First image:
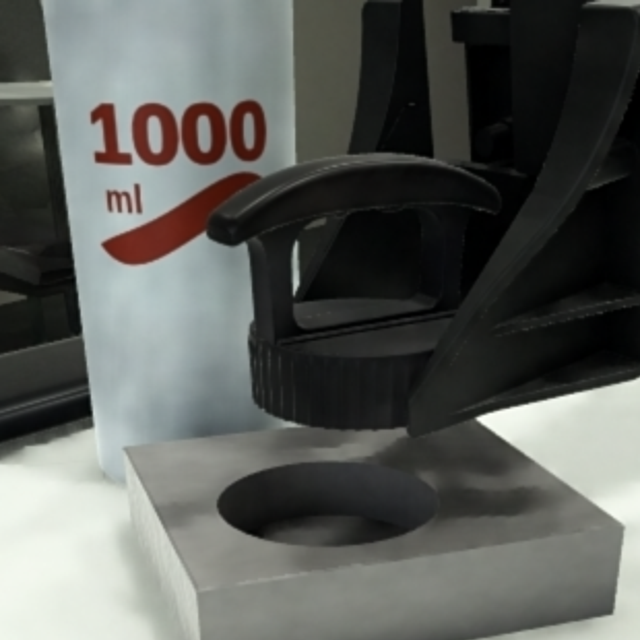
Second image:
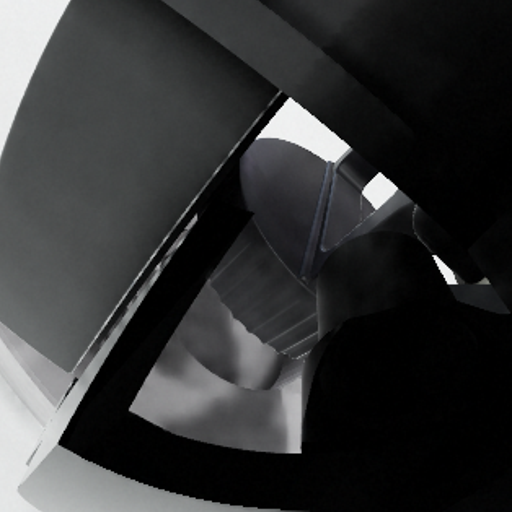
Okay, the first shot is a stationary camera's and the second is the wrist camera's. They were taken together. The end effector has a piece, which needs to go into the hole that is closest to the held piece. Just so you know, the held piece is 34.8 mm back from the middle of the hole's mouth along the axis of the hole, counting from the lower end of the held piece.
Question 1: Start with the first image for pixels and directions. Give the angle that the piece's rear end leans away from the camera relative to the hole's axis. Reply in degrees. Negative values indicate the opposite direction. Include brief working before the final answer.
If it were straight, the piece would be seen about 73° from end-on
It's seen about 72° from end-on
Its rear end leans 73 - 72 = 1° toward the camera, so its leading end points away from the camera
Answer: -1
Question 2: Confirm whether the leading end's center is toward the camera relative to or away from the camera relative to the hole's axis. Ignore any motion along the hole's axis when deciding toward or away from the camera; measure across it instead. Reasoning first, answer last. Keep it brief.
The first image: leading end at [360, 395], hole at [328, 500]
The second image: leading end at [289, 264], hole at [245, 301]
Let g be the gap along the axis, d the offset away from the first image's camera, and s the offset to the right in the first image
s ≈ 10.6 mm
In the first image it looks 32.9 mm out along the axis: 0.93 g + 0.38 d - 0.01 s = 32.9
In the second image it looks -0.3 mm across the axis (down is positive): 0.98 d - 0.2 s = -0.3
Solving: g = 34.7 mm, d = 1.9 mm
Answer: away
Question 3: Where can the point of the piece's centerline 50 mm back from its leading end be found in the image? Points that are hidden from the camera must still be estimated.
[360, 228]
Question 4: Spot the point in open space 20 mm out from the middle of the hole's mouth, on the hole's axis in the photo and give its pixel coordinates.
[327, 442]
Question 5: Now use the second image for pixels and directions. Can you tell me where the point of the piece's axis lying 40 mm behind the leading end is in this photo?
[382, 182]
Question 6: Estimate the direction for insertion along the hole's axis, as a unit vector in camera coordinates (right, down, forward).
[-0.63, 0.64, 0.44]
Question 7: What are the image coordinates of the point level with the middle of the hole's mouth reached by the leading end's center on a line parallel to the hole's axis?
[229, 312]
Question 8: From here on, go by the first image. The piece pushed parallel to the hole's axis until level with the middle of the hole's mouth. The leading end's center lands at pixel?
[360, 497]
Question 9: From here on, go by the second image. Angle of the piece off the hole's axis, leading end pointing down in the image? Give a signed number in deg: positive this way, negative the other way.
+1
